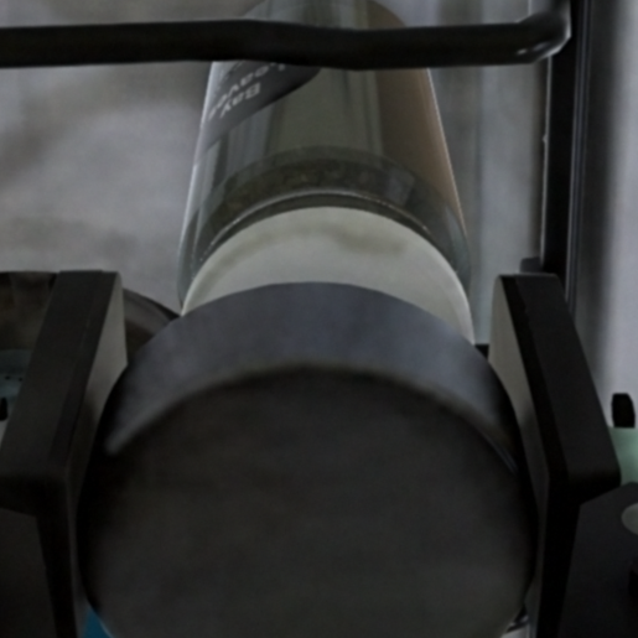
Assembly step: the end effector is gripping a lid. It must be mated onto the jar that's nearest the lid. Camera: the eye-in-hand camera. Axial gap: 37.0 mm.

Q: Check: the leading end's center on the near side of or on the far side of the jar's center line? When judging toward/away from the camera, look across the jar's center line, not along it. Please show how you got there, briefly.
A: Leading end at x=309, y=462, jar at x=326, y=357
Gap along the axis ≈ 37.0 mm
Pushed straight on, it lands at x=307, y=278
Its miss has a component of 80.1 px to the near side
Scale that way ≈ 6.58 px/mm
Offset = 80.1 / 6.58 = 12.2 mm
Final answer: Near side

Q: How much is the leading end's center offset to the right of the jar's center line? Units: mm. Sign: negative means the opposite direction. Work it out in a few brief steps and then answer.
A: Leading end at x=309, y=462, jar at x=326, y=357
Gap along the axis ≈ 37.0 mm
Pushed straight on, it lands at x=307, y=278
Its miss has a component of 17.7 px left
Scale that way ≈ 7.71 px/mm
Offset = 17.7 / 7.71 = 2.3 mm
Final answer: -2.3

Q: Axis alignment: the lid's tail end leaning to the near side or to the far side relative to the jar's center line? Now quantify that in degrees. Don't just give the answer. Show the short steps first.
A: If it were straight, the lid would be seen about 38° from end-on
It's seen about 38° from end-on
Its tail end leans 38 - 38 = 0°
Final answer: 0°

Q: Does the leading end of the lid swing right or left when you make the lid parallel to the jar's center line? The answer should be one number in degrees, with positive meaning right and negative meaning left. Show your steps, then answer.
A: Leading end at x=309, y=462
10 mm back along its center line: x=308, y=527
If it were straight, that would be at x=310, y=528
The difference has a component of 1.8 px left
At about 10.44 px/mm, that's 1.8 / 10.44 = 0.2 mm
Its tail end leans asin(0.2 / 10) = 1° that way, so its leading end points right
Final answer: -1
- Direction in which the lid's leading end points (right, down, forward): [-0.02, -0.40, 0.91]
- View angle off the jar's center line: 34°
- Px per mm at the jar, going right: 7.6
